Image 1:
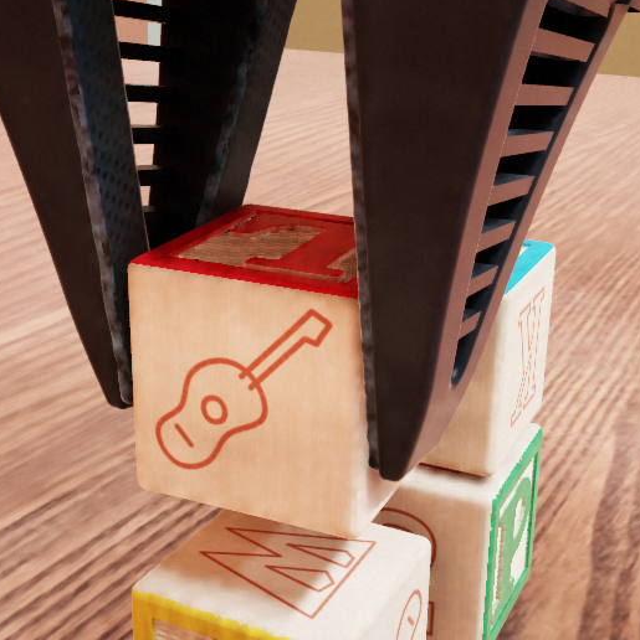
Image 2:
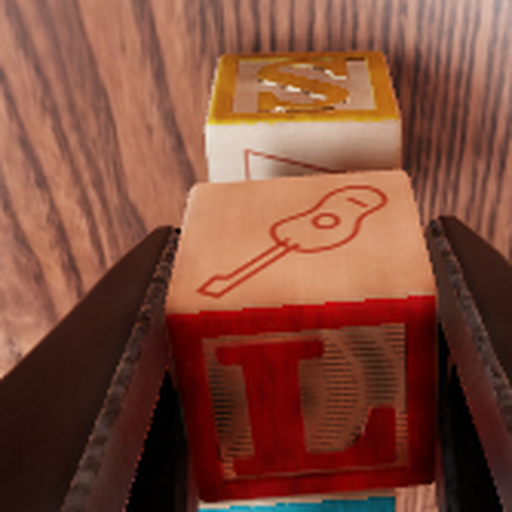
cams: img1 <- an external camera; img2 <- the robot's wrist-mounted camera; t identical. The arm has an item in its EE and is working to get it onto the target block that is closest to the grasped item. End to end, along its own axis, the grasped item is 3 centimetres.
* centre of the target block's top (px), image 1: (287, 558)
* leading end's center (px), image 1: (295, 463)
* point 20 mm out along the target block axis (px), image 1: (288, 419)
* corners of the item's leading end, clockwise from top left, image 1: (132, 490), (246, 398), (442, 438), (358, 546)
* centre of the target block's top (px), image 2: (306, 206)
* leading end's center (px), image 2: (306, 262)
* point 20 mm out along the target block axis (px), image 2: (308, 281)
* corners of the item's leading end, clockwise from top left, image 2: (189, 180), (407, 165), (410, 336), (216, 350)
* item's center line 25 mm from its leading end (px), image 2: (309, 380)
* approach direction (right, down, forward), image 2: [-0.06, -0.49, 0.87]
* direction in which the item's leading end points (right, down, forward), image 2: [-0.06, -0.47, 0.88]
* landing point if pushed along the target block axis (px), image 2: (305, 215)
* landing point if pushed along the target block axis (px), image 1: (293, 553)
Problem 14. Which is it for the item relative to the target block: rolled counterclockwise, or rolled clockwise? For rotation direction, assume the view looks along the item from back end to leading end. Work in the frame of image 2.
counterclockwise
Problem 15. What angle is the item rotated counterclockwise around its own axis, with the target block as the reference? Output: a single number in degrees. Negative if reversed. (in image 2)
3
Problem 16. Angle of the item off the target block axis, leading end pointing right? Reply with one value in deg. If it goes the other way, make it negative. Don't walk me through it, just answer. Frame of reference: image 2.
0
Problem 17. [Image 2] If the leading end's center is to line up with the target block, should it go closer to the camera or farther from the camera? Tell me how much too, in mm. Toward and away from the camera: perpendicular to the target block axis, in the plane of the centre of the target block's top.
closer, 2 mm
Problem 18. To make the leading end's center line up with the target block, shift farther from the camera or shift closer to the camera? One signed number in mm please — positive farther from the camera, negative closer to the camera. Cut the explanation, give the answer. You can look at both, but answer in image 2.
-2
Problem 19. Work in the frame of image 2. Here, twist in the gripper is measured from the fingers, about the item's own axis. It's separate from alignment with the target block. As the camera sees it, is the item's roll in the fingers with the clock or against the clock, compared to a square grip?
against the clock
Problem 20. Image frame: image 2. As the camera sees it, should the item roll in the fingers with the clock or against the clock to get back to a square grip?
with the clock
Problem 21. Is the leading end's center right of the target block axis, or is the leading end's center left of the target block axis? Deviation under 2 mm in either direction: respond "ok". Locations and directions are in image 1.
ok
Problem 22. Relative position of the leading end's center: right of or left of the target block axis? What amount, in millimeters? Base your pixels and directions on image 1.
right, 1 mm
